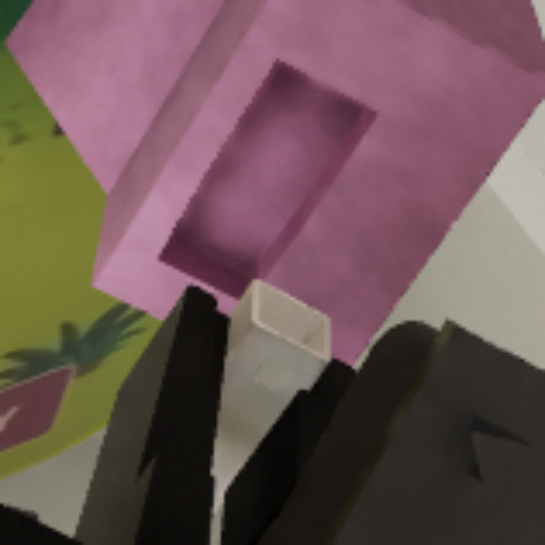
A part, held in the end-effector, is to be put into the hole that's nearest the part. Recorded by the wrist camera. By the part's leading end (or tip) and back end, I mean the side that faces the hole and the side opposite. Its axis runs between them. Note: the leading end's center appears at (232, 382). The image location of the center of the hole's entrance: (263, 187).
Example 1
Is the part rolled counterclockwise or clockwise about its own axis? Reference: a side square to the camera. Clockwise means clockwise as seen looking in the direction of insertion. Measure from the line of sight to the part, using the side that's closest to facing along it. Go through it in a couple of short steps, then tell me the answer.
Across its leading end, its midline runs from (195, 363) to (269, 401)
Square to the camera, that would run from (189, 379) to (275, 386)
So it's rolled about 27° clockwise
Answer: clockwise
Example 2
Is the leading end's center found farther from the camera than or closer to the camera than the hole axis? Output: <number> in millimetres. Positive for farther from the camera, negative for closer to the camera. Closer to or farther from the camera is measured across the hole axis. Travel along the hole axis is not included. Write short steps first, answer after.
Leading end at (232, 382), hole at (263, 187)
Gap along the axis ≈ 20.7 mm
Pushed straight in, it lands at (237, 289)
Its miss has a component of 103.1 px farther from the camera
Scale that way ≈ 7.31 px/mm
Offset = 103.1 / 7.31 = 14.1 mm
Answer: 14.1
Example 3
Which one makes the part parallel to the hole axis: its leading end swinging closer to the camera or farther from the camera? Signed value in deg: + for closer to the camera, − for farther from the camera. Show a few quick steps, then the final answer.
If it were straight, the part would be seen about 33° from end-on
It's seen about 32° from end-on
Its back end leans 33 - 32 = 1° closer to the camera, so its leading end points farther from the camera
Answer: 1
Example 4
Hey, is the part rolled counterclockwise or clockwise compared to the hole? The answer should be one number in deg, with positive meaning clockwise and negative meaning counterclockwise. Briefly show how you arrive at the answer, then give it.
Across its leading end, its midline runs from (195, 363) to (269, 401)
Matched to the hole, that would run from (194, 364) to (269, 401)
So it's rolled about 1° clockwise
Answer: 1
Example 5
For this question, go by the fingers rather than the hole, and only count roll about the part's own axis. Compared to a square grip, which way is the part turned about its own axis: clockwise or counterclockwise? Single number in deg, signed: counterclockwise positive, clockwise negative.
0
